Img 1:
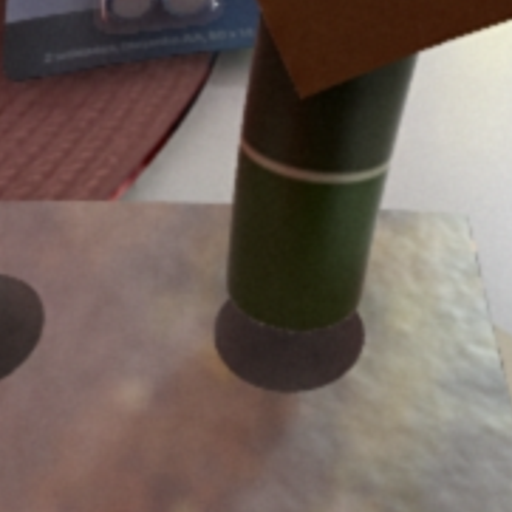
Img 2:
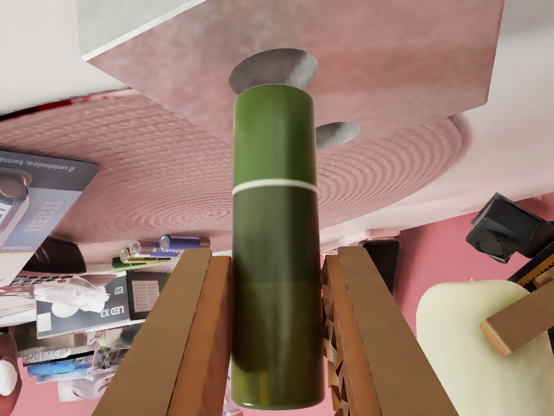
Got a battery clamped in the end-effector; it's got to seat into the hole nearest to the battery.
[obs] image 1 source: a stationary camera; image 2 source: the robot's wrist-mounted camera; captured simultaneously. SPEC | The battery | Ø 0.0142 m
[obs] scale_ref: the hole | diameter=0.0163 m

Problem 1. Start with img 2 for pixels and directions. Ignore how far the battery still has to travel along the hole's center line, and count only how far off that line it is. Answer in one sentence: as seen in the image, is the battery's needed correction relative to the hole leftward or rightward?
Its needed correction is rightward.

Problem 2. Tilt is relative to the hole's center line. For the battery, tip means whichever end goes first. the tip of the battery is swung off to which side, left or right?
right
